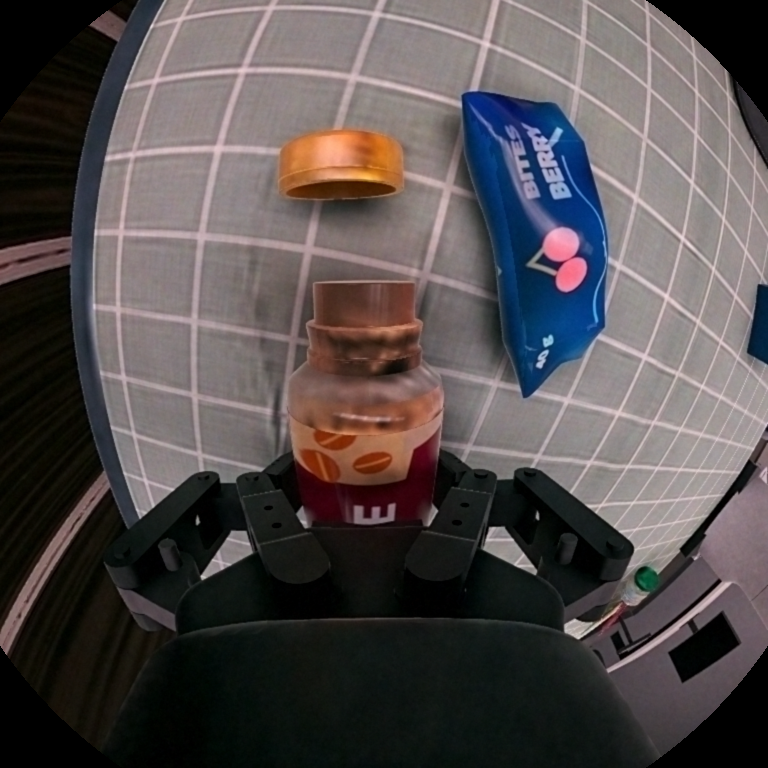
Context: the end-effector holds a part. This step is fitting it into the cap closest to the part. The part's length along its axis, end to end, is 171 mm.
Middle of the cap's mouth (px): [341, 191]
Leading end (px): [364, 281]
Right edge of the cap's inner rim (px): [396, 190]
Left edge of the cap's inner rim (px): [286, 194]
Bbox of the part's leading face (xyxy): [313, 280, 415, 283]
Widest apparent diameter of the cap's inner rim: 111 px
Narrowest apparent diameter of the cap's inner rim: 18 px
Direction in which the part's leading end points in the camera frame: [0.01, -0.94, -0.33]
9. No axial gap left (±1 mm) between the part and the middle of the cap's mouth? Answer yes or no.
No
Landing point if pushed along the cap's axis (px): [363, 191]
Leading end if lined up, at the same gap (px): [343, 282]
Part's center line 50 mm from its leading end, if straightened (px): [367, 416]
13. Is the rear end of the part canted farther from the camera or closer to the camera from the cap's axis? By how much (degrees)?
Closer, 5°
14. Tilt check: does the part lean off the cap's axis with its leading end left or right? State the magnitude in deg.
Right, 1°
